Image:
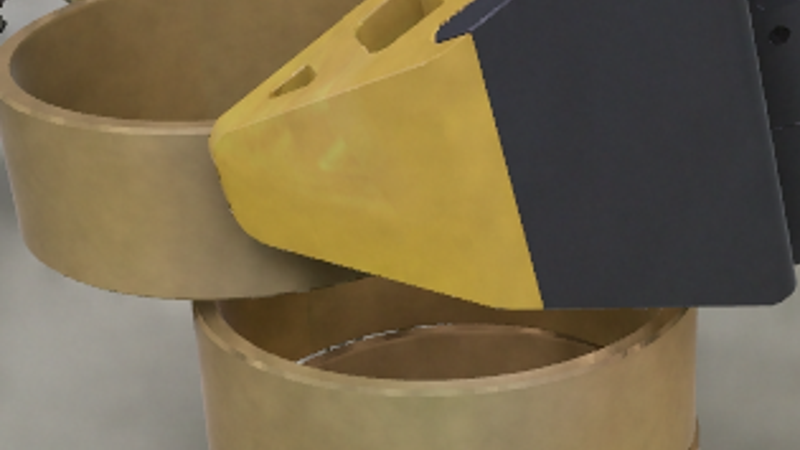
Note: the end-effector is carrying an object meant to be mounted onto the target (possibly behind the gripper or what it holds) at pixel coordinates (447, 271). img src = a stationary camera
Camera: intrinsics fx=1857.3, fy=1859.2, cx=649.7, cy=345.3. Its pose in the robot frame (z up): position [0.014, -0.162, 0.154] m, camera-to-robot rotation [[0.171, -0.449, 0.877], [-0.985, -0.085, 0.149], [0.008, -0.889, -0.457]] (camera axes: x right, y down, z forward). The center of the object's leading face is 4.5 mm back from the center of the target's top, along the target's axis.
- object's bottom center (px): (268, 193)
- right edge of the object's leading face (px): (506, 169)
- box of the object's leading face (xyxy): [22, 105, 506, 302]
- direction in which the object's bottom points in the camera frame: [0.03, 0.88, 0.48]
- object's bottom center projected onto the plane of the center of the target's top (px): (271, 222)
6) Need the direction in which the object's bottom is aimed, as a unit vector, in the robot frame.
[0.03, -0.04, -1.00]
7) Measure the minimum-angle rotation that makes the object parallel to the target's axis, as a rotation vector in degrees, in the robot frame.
[2, 2, 0]
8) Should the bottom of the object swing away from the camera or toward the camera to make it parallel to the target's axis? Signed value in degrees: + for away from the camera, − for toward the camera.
-1
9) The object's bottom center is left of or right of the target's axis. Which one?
left
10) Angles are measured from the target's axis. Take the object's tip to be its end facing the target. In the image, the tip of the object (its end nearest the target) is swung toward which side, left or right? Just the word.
right
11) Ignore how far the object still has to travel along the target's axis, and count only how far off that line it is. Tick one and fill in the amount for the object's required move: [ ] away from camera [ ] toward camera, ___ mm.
Toward camera, 20.7 mm
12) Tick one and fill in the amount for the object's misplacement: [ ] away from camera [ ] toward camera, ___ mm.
Away from camera, 20.7 mm
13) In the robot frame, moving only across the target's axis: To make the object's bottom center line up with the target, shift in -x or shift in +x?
-x
